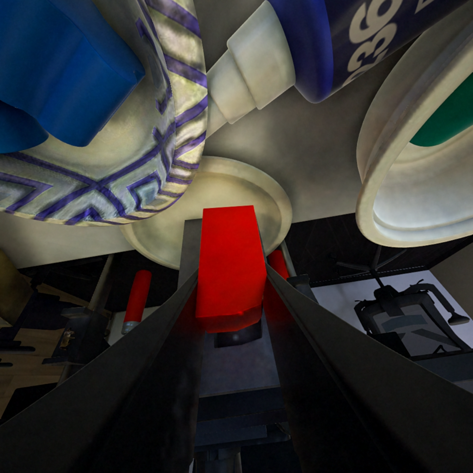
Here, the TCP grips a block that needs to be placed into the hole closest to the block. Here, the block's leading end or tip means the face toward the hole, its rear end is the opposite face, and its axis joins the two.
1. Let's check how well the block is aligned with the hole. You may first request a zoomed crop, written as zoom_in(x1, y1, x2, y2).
zoom_in(120, 200, 340, 420)
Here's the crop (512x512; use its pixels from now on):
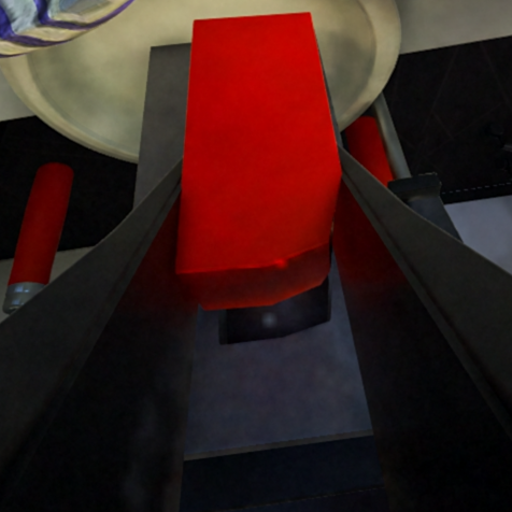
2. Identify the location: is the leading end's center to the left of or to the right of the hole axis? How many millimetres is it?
left, 0.2 mm
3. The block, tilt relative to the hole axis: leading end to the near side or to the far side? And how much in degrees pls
0°
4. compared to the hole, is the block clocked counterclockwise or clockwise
clockwise
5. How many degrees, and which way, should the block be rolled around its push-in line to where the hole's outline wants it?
2° counterclockwise.
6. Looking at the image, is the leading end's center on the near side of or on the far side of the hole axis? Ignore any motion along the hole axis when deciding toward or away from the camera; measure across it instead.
far side
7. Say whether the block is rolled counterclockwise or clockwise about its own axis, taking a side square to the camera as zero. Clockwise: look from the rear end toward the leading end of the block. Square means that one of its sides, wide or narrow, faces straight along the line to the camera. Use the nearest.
clockwise
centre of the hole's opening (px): (269, 217)
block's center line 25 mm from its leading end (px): (258, 123)
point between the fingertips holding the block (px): (257, 155)
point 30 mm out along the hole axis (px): (263, 169)
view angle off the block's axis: 26°
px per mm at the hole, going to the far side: 3.3
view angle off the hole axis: 21°
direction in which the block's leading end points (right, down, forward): [0.03, 0.63, 0.78]
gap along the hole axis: 22.0 mm
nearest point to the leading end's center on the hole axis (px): (265, 184)
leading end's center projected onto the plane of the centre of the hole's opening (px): (268, 210)
